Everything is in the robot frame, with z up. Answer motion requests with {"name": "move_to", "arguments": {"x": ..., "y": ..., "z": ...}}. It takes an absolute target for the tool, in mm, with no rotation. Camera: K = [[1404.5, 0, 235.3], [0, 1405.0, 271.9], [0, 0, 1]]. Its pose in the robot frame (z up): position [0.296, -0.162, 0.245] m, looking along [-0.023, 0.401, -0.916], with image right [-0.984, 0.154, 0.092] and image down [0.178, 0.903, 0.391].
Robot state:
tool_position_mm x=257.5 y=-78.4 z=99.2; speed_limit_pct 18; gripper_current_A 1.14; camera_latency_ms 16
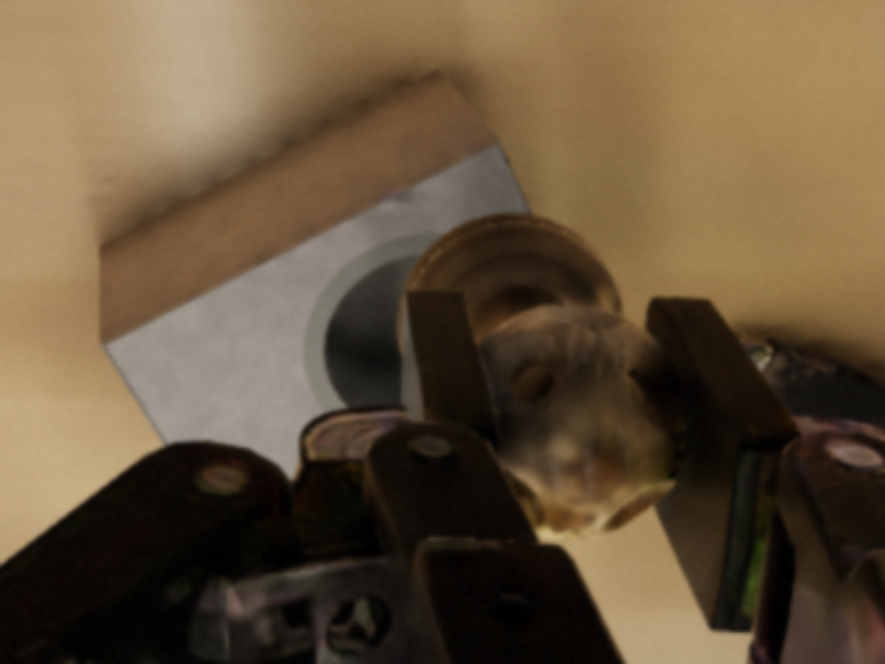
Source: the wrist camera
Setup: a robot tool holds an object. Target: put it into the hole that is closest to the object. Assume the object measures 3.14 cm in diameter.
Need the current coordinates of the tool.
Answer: x=257.5 y=-78.4 z=99.2

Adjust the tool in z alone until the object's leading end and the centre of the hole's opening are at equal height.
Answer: {"name": "move_to", "arguments": {"x": 257.5, "y": -78.4, "z": 73.1}}

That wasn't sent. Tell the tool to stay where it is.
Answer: {"name": "move_to", "arguments": {"x": 257.5, "y": -78.4, "z": 99.2}}
